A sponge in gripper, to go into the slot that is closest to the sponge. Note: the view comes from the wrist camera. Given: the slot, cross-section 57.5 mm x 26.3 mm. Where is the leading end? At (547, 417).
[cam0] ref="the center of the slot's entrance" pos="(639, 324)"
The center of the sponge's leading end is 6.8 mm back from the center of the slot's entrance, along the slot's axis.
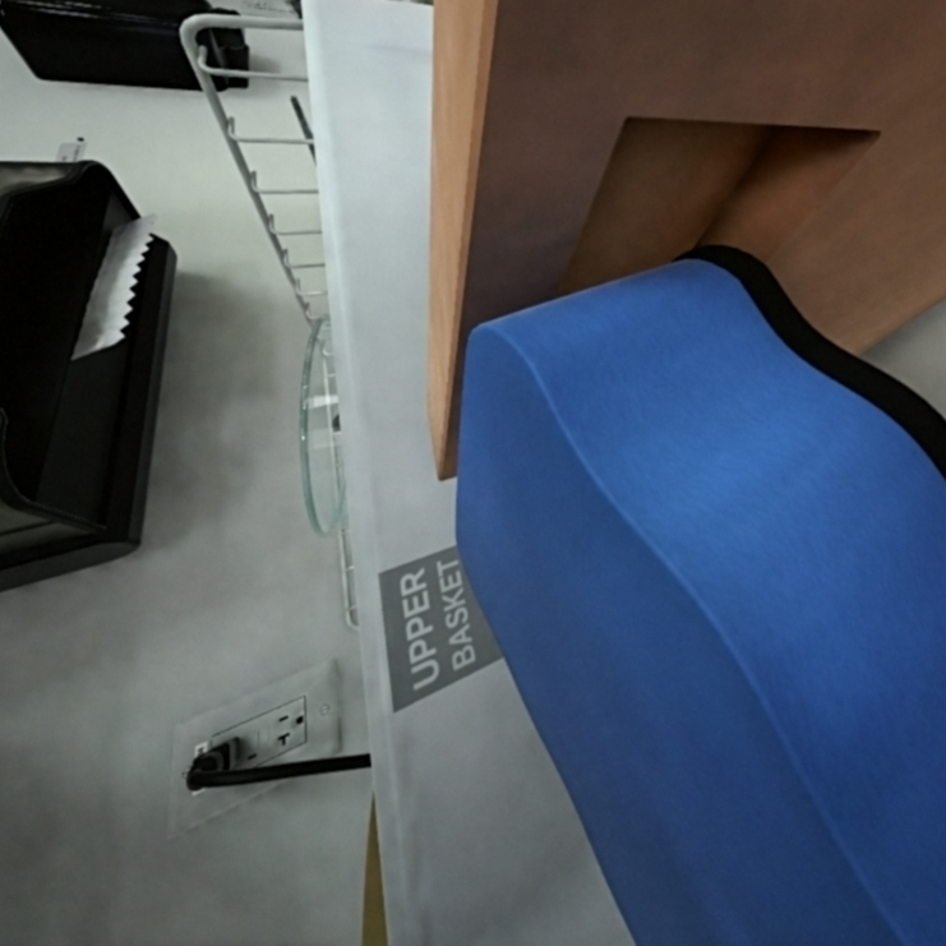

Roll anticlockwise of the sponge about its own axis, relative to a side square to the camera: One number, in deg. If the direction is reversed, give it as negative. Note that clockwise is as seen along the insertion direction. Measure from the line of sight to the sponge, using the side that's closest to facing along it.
-23

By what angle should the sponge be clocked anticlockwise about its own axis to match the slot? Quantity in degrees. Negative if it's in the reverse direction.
1

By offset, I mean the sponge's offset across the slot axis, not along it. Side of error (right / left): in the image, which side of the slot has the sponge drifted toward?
Left

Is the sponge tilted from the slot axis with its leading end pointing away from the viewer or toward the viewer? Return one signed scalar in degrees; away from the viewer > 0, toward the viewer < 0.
2

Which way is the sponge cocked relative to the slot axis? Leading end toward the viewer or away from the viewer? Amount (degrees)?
2° away
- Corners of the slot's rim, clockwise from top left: (624, 111), (885, 131), (644, 395), (501, 432)
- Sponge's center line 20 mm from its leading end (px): (662, 591)
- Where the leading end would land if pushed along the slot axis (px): (531, 364)
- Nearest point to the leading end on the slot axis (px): (661, 374)
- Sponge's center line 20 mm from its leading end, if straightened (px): (610, 625)
